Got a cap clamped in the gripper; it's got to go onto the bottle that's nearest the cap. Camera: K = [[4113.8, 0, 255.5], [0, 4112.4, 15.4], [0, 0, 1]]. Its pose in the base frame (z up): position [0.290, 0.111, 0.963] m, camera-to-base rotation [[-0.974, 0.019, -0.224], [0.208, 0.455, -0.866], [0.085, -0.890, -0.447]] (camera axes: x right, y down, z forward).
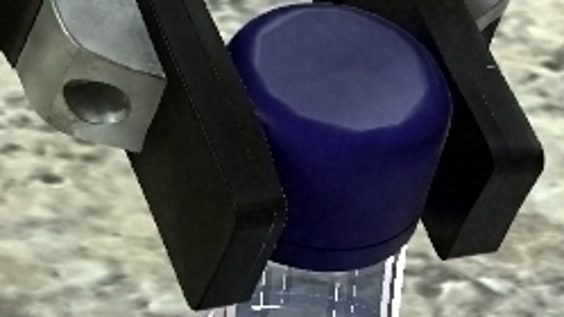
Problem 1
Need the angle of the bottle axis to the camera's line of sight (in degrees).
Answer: 61 degrees
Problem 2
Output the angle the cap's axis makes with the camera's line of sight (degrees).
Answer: 48 degrees
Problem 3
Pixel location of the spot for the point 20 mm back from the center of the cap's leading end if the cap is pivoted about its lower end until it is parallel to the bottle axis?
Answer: (320, 48)
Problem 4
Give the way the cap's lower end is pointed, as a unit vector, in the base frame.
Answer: [0.07, -0.26, -0.96]
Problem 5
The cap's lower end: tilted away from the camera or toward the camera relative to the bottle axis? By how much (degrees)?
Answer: away, 14 degrees
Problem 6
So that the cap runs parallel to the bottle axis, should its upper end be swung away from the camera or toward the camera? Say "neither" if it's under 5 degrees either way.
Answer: away
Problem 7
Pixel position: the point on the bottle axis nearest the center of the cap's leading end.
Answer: (320, 189)
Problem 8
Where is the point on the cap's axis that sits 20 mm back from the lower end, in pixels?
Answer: (341, 73)
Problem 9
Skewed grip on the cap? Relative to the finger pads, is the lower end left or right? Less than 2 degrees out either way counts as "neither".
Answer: neither
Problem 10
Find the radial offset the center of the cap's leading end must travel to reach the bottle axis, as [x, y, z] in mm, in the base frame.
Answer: [-1.9, 0.1, 0.0]
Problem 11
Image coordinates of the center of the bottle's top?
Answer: (315, 233)
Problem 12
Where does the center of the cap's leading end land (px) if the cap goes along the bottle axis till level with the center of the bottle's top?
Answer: (301, 233)
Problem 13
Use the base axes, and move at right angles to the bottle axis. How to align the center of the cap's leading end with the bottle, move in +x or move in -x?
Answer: -x
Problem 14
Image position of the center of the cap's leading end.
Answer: (305, 190)
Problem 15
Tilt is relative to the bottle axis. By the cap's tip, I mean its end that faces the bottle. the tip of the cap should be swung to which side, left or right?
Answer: right
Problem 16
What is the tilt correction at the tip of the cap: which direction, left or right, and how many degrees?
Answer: Right, 8°
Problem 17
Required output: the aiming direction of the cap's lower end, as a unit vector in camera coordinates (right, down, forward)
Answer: [-0.21, 0.74, 0.64]
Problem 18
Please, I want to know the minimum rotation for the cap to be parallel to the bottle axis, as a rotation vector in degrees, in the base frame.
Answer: [15, 4, 0]
